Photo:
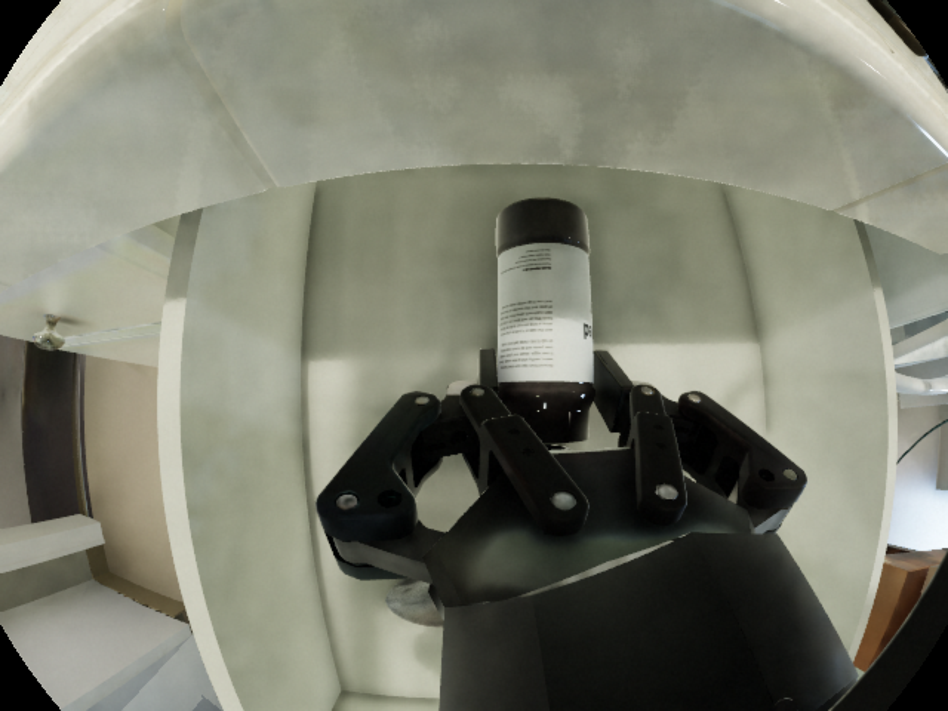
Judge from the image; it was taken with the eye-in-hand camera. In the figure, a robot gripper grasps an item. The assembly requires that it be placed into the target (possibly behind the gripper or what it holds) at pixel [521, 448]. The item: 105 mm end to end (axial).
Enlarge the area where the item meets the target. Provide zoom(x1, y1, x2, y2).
zoom(340, 110, 720, 490)
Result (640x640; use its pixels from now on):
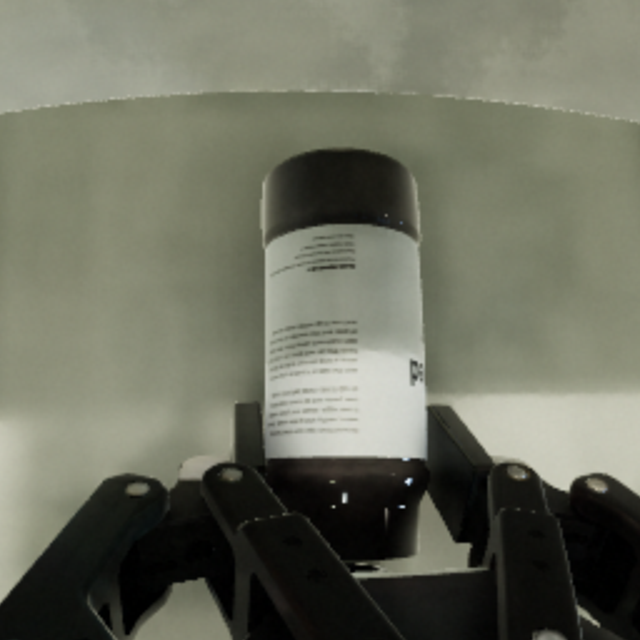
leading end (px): (344, 552)

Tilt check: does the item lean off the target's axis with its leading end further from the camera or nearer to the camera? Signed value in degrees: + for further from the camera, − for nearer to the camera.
1
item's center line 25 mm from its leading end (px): (345, 458)
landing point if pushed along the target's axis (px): (343, 570)

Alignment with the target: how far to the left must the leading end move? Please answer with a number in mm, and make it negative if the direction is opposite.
10.4

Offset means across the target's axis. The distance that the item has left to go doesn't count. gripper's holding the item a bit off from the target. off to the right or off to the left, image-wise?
to the right
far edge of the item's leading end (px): (342, 545)

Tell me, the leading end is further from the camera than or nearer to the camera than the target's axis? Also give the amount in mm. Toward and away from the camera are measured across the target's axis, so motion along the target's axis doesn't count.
Hard to tell from this view: somewhere between 15.0 mm nearer and 11.0 mm further. I'd look again from closer, or from another side.
